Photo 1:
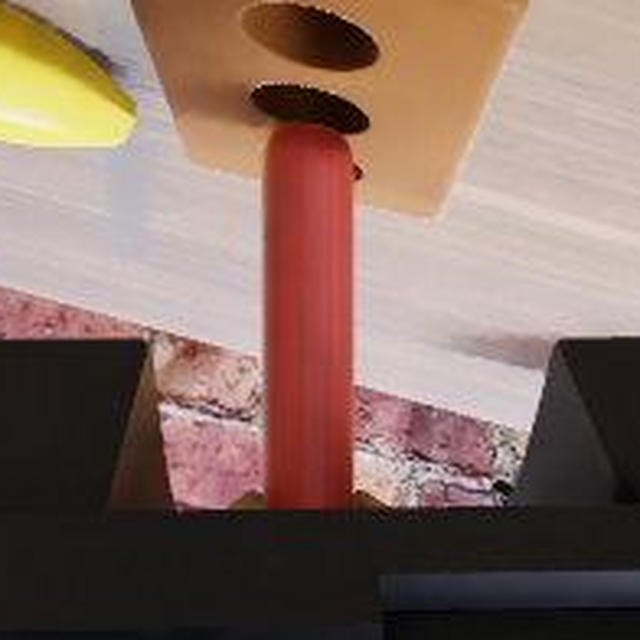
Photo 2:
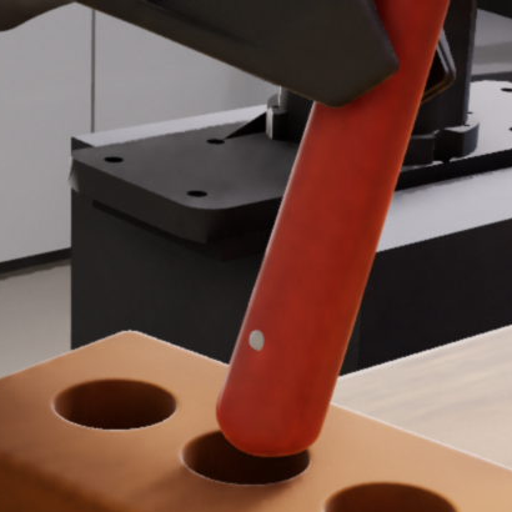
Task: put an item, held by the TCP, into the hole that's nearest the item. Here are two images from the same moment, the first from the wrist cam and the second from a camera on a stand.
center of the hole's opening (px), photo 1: (309, 110)
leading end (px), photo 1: (307, 125)
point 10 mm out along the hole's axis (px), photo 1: (294, 166)
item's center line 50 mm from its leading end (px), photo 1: (282, 452)
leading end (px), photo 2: (258, 449)
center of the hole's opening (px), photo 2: (246, 455)
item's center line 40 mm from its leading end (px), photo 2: (319, 205)
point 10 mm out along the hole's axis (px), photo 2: (248, 397)
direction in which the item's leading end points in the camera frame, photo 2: [-0.25, 0.92, 0.29]
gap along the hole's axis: 2 mm
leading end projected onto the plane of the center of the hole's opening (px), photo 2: (258, 460)
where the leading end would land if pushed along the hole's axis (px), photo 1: (310, 115)
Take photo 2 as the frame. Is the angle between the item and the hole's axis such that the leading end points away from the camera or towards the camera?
towards
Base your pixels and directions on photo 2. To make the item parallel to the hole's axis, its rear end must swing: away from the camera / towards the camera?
towards
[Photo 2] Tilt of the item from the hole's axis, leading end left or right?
left
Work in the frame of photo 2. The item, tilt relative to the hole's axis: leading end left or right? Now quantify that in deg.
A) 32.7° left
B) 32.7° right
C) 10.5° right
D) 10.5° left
D
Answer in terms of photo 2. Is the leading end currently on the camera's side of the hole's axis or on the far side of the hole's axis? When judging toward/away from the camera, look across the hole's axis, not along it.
camera's side
